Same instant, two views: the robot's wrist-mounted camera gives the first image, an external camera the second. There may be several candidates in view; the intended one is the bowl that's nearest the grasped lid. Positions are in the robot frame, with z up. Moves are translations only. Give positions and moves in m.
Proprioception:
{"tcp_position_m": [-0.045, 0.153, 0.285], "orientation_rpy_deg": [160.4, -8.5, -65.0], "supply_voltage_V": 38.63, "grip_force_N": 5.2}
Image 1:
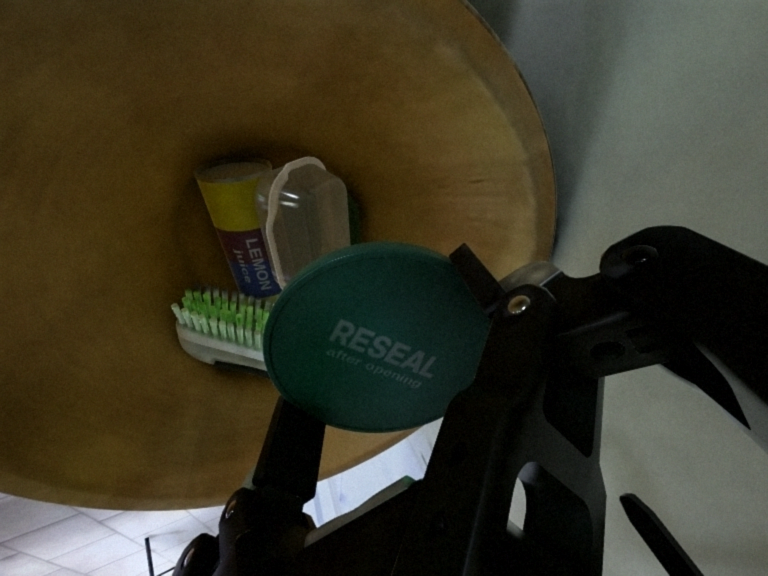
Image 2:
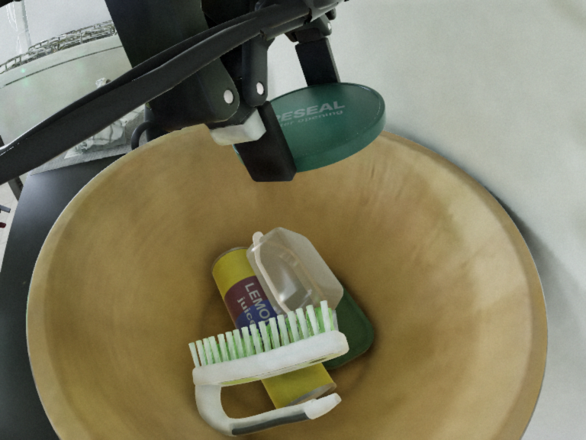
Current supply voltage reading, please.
38.63 V

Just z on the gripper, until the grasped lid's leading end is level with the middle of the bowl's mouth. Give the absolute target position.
[-0.045, 0.153, 0.242]

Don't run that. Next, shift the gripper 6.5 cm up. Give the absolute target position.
[-0.045, 0.153, 0.350]
